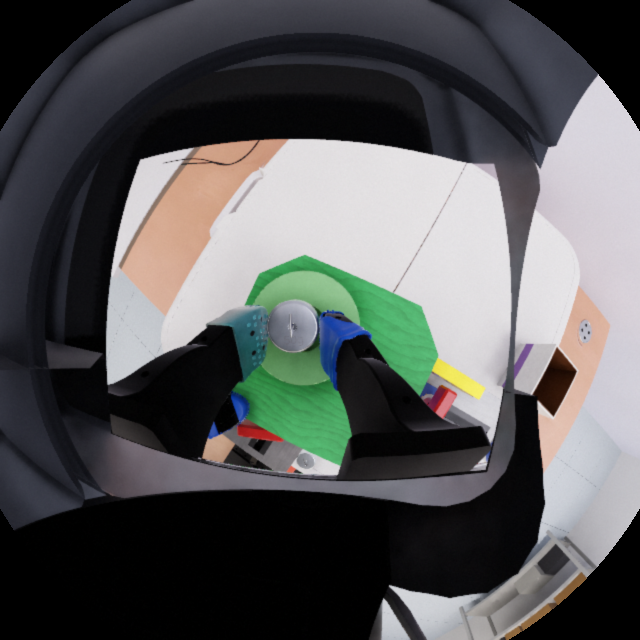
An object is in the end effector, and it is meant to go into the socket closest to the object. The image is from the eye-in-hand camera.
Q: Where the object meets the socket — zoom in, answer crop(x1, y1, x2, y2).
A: crop(250, 270, 350, 370)
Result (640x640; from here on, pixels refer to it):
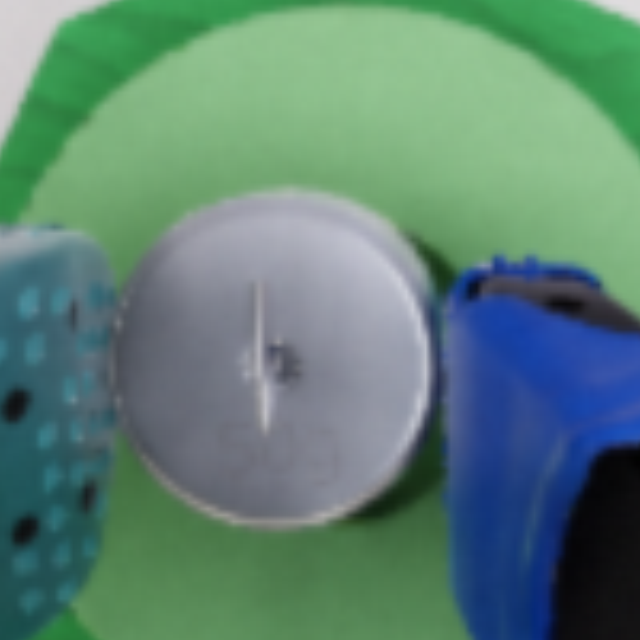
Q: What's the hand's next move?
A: Tilt the object's back end 7.3° to the left and 10.4° toward the top of the picture, pivoting on its leading end. Then push it straight in.
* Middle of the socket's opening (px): (327, 367)
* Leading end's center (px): (292, 341)
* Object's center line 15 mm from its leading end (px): (270, 367)
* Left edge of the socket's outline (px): (174, 368)
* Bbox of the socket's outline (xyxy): [174, 208, 486, 527]
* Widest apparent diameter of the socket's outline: 319 px
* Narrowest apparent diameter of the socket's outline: 309 px
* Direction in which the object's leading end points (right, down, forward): [0.01, -0.11, 0.99]
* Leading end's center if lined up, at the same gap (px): (282, 358)
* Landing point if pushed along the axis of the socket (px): (336, 352)
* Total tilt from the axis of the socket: 12.8°
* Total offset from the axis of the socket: 2 mm
